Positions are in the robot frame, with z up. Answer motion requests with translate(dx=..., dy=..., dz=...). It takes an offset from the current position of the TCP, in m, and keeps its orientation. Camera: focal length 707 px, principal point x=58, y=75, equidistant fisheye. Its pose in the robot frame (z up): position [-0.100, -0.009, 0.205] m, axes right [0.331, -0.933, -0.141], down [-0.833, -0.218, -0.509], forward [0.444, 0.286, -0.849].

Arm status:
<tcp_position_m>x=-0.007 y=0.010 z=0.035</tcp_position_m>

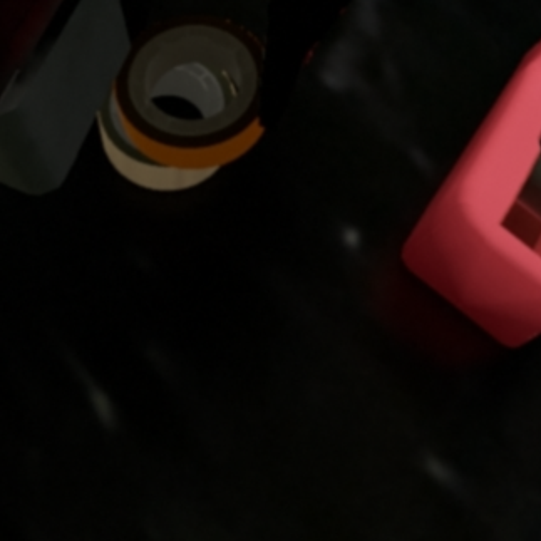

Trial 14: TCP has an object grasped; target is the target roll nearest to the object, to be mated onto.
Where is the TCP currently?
x=-0.007 y=0.010 z=0.035

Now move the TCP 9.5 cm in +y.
translate(dx=0.000, dy=0.095, dz=0.000)
